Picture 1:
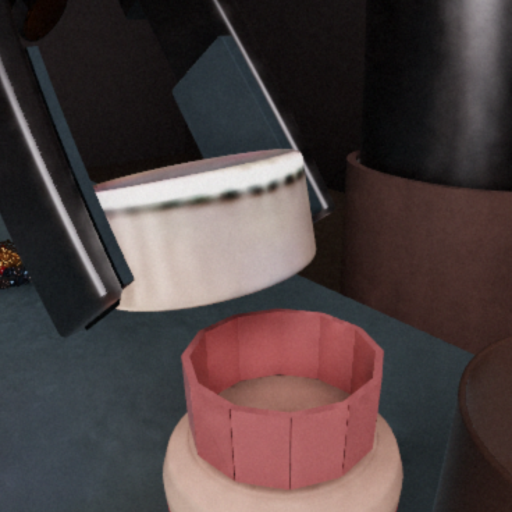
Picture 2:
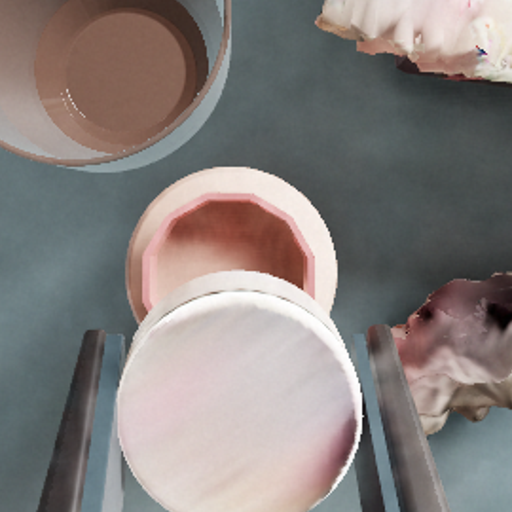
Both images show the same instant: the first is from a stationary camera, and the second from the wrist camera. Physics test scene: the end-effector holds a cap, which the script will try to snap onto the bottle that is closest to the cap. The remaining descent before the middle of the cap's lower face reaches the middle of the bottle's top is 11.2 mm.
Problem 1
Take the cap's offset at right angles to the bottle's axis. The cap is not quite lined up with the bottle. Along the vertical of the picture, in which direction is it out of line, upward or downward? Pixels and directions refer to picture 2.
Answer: Downward

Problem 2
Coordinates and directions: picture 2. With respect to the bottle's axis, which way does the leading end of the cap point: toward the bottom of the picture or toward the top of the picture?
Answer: Up

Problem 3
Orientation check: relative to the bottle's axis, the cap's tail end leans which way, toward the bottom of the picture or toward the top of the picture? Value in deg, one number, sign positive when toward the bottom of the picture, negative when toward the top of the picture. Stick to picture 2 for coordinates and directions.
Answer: 11

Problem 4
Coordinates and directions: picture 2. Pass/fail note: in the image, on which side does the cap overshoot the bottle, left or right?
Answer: Right

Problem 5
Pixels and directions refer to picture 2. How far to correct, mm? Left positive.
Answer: 1.7 mm

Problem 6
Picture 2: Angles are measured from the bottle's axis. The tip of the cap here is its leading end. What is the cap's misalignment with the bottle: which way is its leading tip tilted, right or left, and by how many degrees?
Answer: Left, 2 degrees

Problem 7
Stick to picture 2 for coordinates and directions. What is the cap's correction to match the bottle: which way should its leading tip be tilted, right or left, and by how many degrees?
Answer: Right, 2 degrees
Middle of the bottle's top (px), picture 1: [283, 354]
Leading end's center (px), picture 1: [205, 271]
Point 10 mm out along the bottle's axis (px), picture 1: [283, 302]
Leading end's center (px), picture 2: [237, 376]
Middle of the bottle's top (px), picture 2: [229, 278]
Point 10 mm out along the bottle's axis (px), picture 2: [227, 281]
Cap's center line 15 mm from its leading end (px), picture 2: [238, 408]
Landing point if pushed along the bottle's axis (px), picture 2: [237, 367]
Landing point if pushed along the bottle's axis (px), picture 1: [208, 325]
